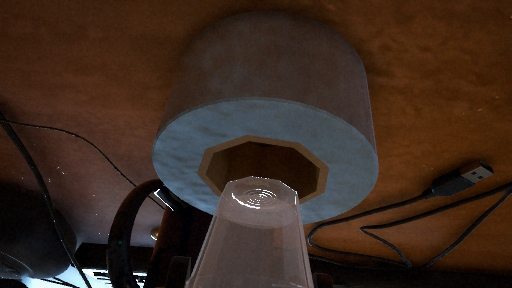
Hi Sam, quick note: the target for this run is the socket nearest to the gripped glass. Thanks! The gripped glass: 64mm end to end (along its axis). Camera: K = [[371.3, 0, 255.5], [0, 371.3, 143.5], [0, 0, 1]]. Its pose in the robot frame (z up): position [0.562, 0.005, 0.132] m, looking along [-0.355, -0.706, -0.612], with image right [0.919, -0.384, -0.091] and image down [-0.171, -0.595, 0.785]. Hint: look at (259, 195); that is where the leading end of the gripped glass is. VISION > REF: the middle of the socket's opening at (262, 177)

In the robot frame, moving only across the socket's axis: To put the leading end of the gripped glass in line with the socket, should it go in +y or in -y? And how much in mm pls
+y, 10.5 mm
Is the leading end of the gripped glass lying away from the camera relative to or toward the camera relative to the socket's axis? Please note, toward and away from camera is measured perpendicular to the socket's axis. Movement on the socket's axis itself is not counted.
away
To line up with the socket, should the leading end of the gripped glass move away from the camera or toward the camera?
toward
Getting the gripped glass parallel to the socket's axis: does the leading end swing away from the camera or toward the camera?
away
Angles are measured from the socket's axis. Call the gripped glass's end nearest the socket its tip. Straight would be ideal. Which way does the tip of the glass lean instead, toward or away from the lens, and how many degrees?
Toward the lens, 2°
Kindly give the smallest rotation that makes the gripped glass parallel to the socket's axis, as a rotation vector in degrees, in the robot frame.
[-2, 1, 0]
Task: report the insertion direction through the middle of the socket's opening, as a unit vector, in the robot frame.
[0.00, 0.00, -1.00]
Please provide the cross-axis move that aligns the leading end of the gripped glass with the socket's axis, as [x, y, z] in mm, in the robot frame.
[5.4, 10.5, 0.0]
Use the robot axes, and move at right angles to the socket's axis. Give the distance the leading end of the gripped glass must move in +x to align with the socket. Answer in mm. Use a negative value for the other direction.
5.4
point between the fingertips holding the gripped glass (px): (249, 272)
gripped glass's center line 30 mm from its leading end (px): (253, 264)
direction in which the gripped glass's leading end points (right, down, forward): [0.09, -0.81, 0.58]
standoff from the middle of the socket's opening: 1.8 mm
